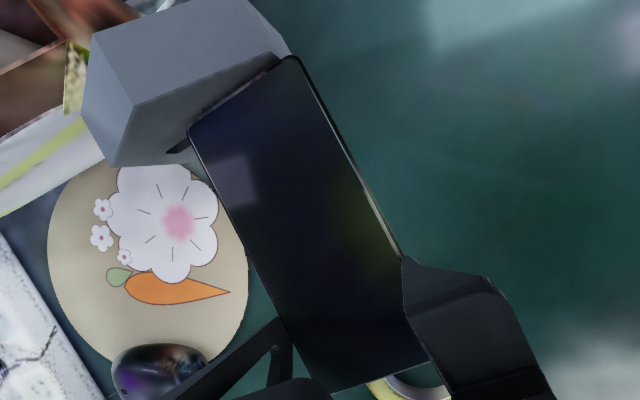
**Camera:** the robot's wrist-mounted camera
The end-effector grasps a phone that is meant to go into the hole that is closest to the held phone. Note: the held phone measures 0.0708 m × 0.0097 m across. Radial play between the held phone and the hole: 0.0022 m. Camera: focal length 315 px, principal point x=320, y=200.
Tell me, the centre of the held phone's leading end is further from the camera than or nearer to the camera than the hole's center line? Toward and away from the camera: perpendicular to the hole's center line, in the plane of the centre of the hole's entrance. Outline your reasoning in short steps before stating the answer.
Leading end at x=238, y=92, hole at x=217, y=121
Gap along the axis ≈ 2.5 mm
Pushed straight in, it lands at x=236, y=88
Its miss has a component of 21.1 px nearer to the camera
Scale that way ≈ 0.7 px/mm
Offset = 21.1 / 0.7 = 30.1 mm
So: nearer
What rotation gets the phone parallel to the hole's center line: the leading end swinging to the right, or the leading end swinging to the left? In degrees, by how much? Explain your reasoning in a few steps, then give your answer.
Leading end at x=238, y=92
50 mm back along its center line: x=284, y=180
If it were straight, that would be at x=287, y=179
The difference has a component of 3.5 px to the left
At about 2.0 px/mm, that's 3.5 / 2.0 = 1.8 mm
Its tail end leans asin(1.8 / 50) = 2° that way, so its leading end points to the right
So: left, 2°
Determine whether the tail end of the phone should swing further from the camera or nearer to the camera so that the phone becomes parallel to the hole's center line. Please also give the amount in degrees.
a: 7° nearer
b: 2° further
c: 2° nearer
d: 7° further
b
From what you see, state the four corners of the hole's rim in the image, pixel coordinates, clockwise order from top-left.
x=163, y=153, x=263, y=82, x=272, y=87, x=178, y=153
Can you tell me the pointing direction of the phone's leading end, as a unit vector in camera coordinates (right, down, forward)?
[-0.46, -0.89, 0.02]
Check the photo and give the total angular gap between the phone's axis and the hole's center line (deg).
3°
